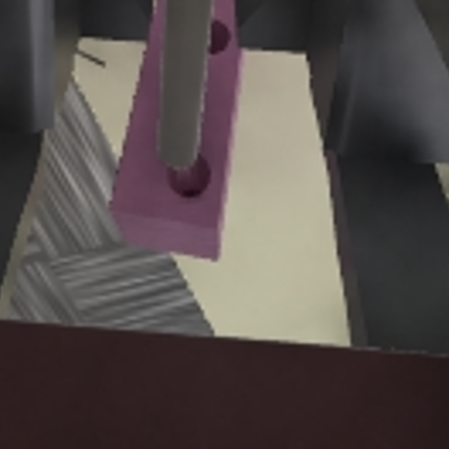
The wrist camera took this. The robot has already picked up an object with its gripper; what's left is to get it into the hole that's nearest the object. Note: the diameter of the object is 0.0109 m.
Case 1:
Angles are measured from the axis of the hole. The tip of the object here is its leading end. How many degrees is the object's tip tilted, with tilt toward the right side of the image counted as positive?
-9°
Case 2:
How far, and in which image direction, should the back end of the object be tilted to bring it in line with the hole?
9° to the left
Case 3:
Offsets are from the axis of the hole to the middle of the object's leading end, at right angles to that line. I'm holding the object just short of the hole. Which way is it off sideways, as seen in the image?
Left.
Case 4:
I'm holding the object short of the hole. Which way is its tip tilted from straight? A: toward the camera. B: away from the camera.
A
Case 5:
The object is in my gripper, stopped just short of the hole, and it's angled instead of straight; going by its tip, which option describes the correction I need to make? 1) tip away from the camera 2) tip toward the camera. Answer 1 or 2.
1
